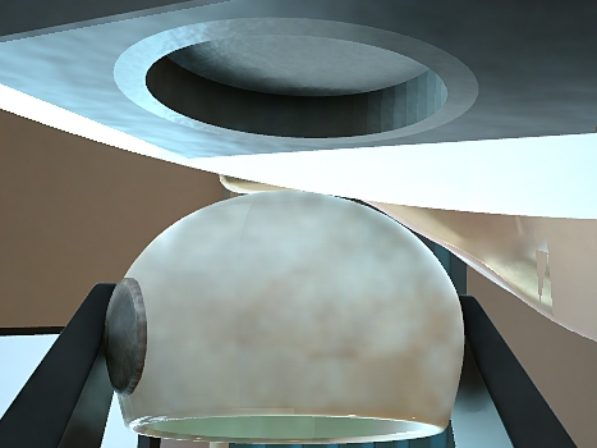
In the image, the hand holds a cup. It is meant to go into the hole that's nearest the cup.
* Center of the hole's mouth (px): [296, 99]
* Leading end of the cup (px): [289, 230]
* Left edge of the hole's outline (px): [149, 91]
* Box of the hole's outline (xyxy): [145, 34, 446, 138]
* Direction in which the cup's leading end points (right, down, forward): [0.00, -0.92, 0.40]
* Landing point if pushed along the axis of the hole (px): [295, 99]
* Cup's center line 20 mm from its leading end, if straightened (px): [284, 326]

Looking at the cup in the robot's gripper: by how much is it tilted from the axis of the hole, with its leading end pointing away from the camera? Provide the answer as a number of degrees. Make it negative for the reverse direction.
+18

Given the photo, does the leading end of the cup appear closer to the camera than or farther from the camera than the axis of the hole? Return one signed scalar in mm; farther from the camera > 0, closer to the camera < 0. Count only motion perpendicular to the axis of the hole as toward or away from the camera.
0.0
